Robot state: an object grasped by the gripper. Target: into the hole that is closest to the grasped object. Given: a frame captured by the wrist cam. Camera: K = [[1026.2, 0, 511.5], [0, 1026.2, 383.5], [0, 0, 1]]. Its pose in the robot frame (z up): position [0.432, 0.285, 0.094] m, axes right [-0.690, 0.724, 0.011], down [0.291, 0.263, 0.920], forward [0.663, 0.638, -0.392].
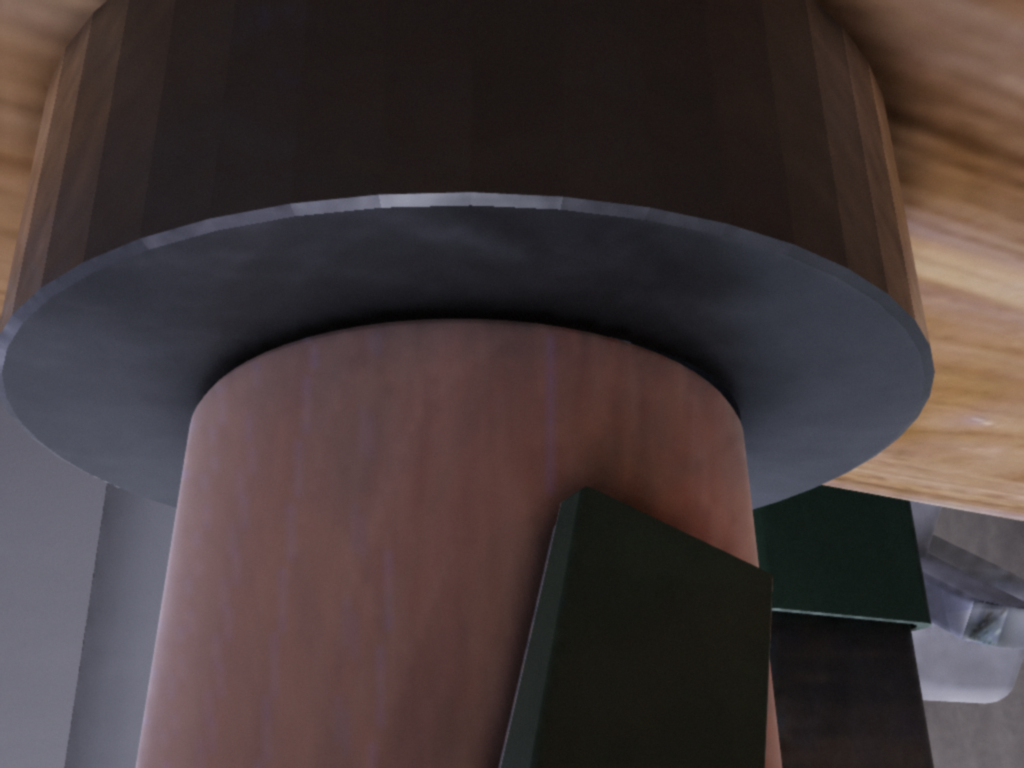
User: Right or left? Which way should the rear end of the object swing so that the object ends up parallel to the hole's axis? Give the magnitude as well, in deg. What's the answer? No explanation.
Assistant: 0.7 deg right
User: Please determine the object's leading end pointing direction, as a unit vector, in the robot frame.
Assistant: [0.05, 0.06, -1.00]
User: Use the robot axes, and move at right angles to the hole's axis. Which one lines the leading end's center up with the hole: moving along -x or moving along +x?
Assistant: +x
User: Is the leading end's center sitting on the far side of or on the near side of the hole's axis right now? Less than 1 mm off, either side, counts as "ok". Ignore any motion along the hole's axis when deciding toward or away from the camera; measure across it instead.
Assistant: near side
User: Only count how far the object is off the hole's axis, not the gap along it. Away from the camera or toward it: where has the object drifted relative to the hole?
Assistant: Toward it
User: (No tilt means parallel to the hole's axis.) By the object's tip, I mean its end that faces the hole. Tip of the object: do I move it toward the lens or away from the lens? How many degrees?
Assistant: Toward the lens, 4.4°
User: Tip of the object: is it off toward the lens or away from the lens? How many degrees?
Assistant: Away from the lens, 4.4°
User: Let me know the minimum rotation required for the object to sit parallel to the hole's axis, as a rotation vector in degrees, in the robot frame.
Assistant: [-3, 3, 0]
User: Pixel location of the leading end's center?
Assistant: [469, 456]
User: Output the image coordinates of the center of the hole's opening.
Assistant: [471, 440]
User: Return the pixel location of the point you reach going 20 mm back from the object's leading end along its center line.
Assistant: [466, 589]
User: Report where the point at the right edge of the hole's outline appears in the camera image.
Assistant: [733, 441]
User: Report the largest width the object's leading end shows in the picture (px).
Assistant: 553
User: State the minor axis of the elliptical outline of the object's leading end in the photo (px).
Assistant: 226
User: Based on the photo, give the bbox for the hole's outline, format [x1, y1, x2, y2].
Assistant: [196, 322, 740, 513]
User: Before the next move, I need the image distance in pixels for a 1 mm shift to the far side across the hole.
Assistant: 2.2
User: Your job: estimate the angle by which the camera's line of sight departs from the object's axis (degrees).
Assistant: 66.5
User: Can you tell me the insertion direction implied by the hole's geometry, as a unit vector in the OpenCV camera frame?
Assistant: [-0.01, -0.92, 0.39]
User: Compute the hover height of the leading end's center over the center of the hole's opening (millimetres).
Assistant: 4.9
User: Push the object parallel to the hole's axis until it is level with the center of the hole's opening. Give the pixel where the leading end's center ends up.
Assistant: [469, 424]
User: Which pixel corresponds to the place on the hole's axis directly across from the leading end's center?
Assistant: [471, 470]
